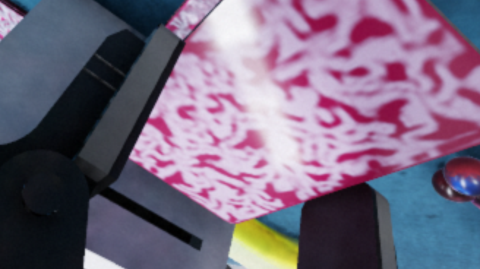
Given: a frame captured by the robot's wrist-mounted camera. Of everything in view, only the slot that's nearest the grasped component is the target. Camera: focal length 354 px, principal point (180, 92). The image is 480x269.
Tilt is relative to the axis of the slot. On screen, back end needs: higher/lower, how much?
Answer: Lower, 2°
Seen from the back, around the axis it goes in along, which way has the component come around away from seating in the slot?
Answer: Clockwise
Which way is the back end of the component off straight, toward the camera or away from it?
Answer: Away from the camera, by 4°.
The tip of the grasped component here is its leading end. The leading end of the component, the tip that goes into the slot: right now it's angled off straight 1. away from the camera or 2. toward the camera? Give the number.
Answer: 2
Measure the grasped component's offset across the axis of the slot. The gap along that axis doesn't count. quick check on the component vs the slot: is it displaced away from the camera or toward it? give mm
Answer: away from the camera, 6.9 mm
